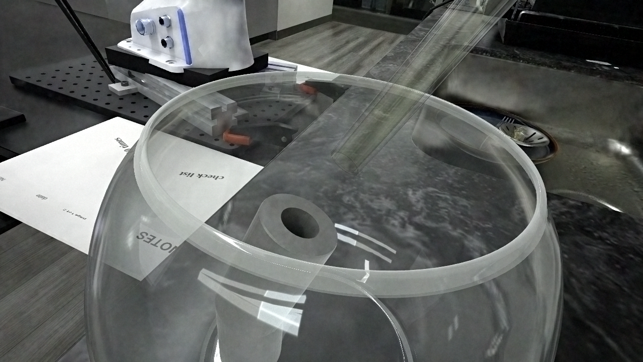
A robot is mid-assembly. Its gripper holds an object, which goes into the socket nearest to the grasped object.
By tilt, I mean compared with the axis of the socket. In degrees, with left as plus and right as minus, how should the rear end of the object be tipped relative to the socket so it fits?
+7.8°
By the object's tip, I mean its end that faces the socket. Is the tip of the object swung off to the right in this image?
No.
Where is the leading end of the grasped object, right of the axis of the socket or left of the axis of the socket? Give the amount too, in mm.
Right, 1.8 mm
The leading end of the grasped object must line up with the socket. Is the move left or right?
Left
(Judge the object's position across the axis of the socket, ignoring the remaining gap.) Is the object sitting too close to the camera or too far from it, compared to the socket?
Too far
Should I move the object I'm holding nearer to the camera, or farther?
I should move it nearer.
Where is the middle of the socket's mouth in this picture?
[300, 222]
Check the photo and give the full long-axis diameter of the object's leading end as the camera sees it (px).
36 px
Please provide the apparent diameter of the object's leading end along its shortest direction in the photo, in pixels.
15 px
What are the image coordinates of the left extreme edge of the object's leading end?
[330, 151]
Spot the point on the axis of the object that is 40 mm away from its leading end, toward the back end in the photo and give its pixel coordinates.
[450, 40]
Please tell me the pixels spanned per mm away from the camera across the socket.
2.1
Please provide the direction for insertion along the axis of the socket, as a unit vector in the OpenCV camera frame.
[-0.45, 0.75, 0.48]
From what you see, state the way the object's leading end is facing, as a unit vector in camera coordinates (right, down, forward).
[-0.56, 0.67, 0.49]
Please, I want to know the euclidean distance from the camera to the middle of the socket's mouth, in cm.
10.1 cm
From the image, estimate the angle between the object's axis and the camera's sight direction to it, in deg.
65.7 degrees
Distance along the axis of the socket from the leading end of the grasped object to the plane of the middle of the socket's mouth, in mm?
19.0 mm
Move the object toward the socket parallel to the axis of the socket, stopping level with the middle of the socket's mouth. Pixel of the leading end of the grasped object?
[315, 210]
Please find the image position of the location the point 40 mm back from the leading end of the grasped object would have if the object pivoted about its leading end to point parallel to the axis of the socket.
[430, 26]
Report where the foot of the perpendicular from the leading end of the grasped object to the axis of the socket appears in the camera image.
[331, 171]
